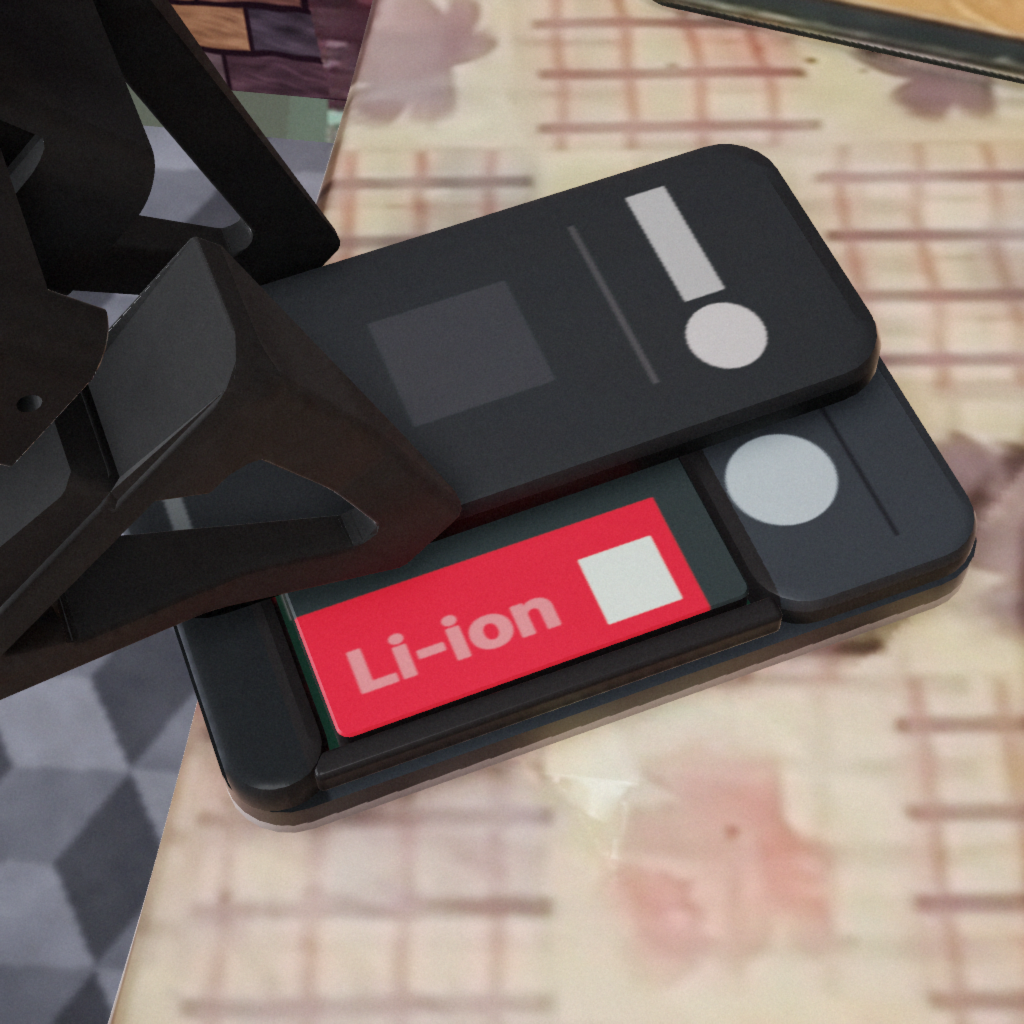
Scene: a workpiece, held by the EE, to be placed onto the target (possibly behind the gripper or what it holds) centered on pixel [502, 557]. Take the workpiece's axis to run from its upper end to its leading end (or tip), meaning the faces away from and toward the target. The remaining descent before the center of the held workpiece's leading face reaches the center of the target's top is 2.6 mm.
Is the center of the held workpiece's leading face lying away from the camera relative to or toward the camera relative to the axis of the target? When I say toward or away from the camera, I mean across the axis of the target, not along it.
Away
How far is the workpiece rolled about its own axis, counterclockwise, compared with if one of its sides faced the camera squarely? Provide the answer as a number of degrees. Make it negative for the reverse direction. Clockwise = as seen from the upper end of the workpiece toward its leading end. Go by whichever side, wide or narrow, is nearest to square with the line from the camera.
+18
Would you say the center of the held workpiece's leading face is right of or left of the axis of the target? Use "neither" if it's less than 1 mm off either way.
Left
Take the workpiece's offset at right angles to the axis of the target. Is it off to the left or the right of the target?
left
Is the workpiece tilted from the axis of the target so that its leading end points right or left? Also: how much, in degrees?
Right, 1°
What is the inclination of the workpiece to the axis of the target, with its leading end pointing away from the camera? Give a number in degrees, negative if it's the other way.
0
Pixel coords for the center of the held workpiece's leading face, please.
[480, 373]
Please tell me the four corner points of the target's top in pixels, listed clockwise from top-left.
[255, 521], [647, 393], [757, 594], [338, 742]
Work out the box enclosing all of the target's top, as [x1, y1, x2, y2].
[255, 393, 757, 742]
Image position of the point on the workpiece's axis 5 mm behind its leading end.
[479, 353]
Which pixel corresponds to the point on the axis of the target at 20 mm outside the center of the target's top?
[500, 482]
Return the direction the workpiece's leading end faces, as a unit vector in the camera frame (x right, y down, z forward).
[0.02, 0.54, 0.84]
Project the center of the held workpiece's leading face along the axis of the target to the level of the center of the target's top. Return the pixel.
[481, 383]
